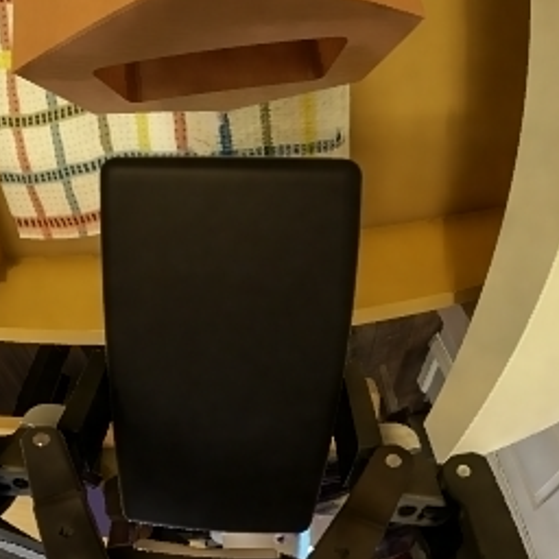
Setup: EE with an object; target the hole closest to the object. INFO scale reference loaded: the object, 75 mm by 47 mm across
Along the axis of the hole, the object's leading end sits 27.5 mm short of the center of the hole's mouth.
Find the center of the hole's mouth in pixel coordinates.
x=222, y=73

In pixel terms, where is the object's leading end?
x=232, y=156

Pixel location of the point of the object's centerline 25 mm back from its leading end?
x=231, y=233

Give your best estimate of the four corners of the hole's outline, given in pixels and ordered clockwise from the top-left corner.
x=86, y=70, x=352, y=35, x=322, y=79, x=130, y=103

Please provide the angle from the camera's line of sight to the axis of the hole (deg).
73

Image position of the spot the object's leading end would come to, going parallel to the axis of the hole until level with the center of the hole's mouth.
x=221, y=74

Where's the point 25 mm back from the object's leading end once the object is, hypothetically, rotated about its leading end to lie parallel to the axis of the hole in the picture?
x=240, y=234

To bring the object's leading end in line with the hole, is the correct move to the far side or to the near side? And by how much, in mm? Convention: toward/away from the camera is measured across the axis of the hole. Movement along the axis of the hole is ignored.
Can't tell exactly from this view: probably between 8 mm to the near side and 4 mm to the far side. A closer look or another angle would help.

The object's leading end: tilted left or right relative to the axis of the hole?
right

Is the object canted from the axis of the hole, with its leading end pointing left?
no

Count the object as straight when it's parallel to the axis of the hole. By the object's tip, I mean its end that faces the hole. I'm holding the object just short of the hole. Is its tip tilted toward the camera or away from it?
Toward the camera.
